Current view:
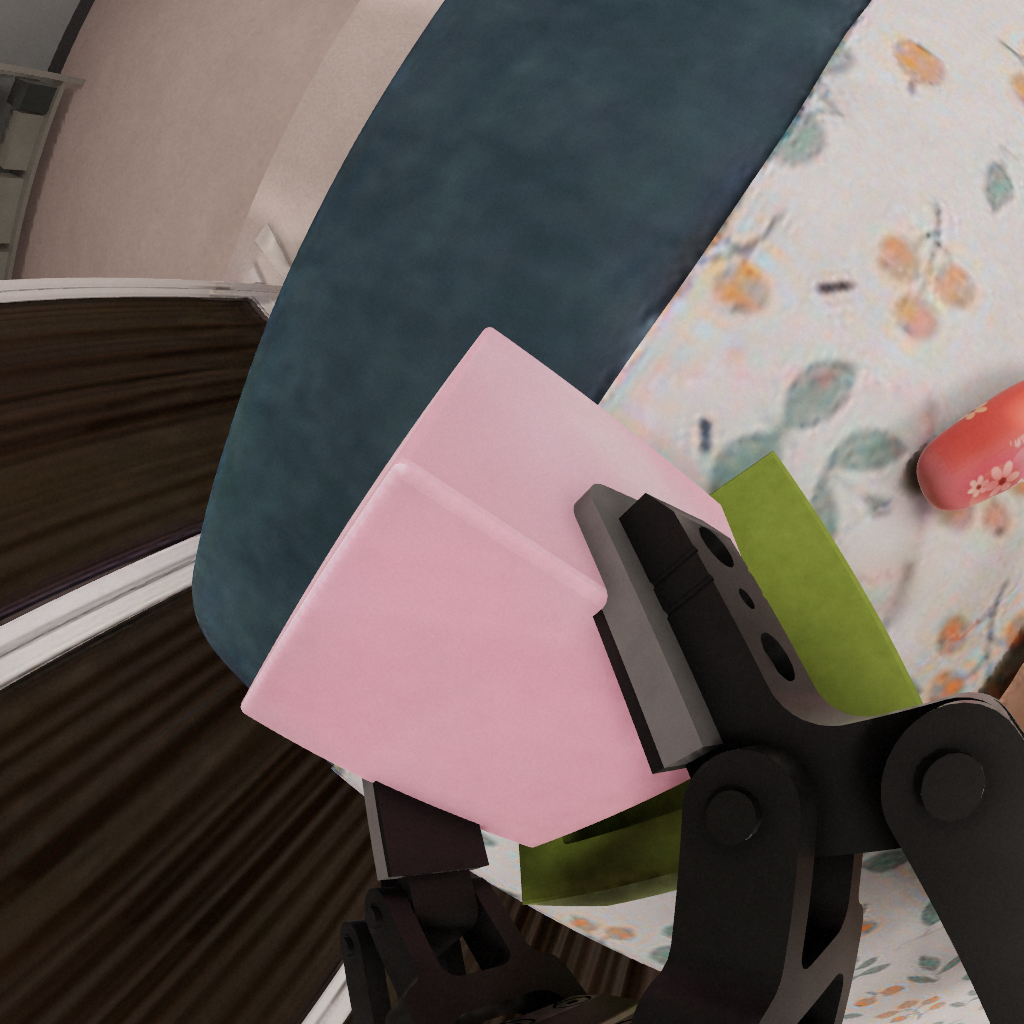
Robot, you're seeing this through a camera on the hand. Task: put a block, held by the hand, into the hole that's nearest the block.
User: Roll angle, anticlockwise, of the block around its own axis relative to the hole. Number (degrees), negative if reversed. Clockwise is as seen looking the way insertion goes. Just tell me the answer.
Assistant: 0
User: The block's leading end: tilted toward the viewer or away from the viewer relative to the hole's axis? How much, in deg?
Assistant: 17° toward
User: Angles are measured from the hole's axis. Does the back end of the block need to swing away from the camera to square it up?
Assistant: No
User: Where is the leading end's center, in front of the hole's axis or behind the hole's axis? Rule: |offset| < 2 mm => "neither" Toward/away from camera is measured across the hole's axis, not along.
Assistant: In front
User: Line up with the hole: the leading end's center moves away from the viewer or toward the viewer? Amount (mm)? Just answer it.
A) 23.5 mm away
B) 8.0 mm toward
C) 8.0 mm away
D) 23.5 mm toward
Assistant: C
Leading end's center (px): x=636, y=679
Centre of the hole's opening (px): x=654, y=694
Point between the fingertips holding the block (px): x=491, y=643
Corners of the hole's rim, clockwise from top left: x=543, y=651, x=731, y=539, x=819, y=749, x=563, y=845
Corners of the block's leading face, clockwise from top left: x=550, y=653, x=722, y=504, x=799, y=720, x=532, y=850
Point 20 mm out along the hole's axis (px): x=612, y=670
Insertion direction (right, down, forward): [0.69, 0.53, 0.50]
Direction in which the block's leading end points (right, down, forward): [0.81, 0.54, 0.24]
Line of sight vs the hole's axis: 36°
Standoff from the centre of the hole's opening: 20.4 mm
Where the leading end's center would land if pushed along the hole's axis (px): x=678, y=703
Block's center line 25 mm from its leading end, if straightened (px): x=567, y=638
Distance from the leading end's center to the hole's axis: 8.1 mm
